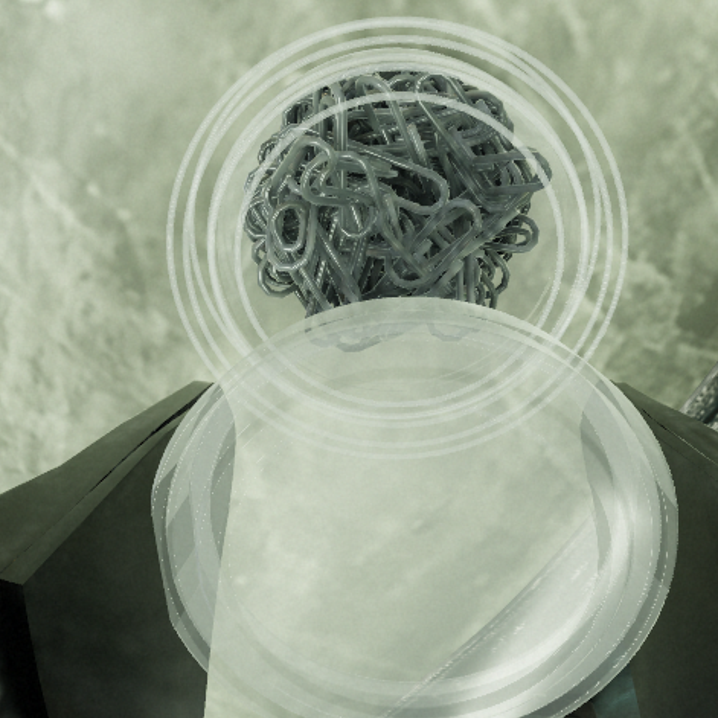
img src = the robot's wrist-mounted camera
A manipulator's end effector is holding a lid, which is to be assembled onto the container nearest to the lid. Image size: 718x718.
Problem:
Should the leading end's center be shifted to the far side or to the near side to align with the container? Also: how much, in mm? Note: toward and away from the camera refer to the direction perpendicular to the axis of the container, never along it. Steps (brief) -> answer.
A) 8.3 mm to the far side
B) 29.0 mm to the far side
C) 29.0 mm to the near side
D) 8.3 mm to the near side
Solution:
Leading end at x=413, y=533, container at x=401, y=265
Gap along the axis ≈ 15.6 mm
Pushed straight on, it lands at x=404, y=458
Its miss has a component of 191.8 px to the far side
Scale that way ≈ 6.61 px/mm
Offset = 191.8 / 6.61 = 29.0 mm
Answer: C
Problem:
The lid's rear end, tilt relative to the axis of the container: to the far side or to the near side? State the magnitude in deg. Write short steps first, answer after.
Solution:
Leading end at x=413, y=533
10 mm back along its center line: x=415, y=578
If it were straight, that would be at x=421, y=595
The difference has a component of 15.0 px to the near side
At about 5.69 px/mm, that's 15.0 / 5.69 = 2.6 mm
Its rear end leans asin(2.6 / 10) = 15° that way, so its leading end points to the far side
Answer: 15 degrees to the near side
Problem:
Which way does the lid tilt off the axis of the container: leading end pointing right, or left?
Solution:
right
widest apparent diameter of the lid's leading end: 463 px
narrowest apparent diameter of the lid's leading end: 401 px
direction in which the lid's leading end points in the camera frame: [-0.07, -0.09, 0.99]
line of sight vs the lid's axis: 30 degrees
